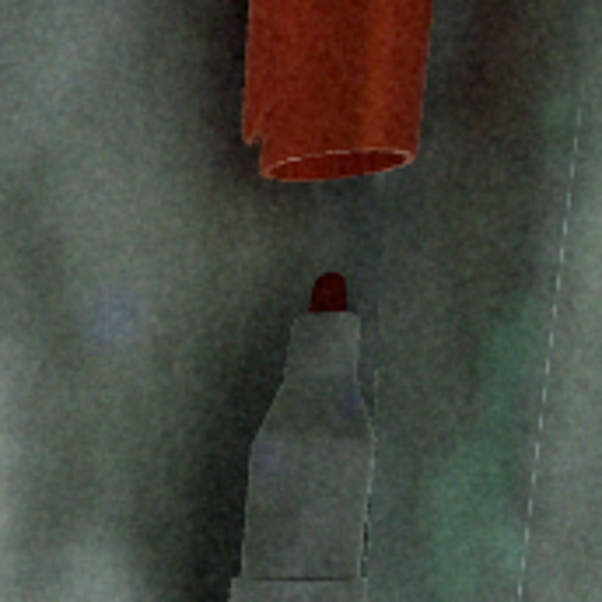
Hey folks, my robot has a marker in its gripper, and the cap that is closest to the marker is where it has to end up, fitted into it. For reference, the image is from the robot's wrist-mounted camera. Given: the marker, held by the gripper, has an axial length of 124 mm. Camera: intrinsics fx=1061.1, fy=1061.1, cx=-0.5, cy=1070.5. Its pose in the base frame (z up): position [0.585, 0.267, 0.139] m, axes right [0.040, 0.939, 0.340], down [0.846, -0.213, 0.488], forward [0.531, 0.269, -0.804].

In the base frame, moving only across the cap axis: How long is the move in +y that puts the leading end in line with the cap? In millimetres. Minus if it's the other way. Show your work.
Move right ≈ -0.4 mm, along [-0.01, 0.83, 0.56]
Move away from the camera ≈ 2.0 mm, along [0.01, 0.56, -0.83]
y: -0.4 × 0.83 + 2.0 × 0.56 = 0.8 mm
Answer: 0.8
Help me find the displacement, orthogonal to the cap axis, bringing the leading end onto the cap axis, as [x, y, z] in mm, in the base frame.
[0.0, 0.8, -1.9]
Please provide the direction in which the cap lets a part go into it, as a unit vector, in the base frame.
[-1.00, 0.00, -0.01]
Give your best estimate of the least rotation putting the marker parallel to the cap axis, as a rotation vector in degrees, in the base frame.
[0, 5, 4]
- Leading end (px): (330, 272)
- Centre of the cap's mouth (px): (337, 165)
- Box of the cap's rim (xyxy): [269, 150, 407, 179]
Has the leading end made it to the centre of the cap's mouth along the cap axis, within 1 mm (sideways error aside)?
No
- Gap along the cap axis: 9.3 mm
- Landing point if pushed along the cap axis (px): (341, 161)
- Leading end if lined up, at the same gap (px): (326, 275)
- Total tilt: 6 degrees
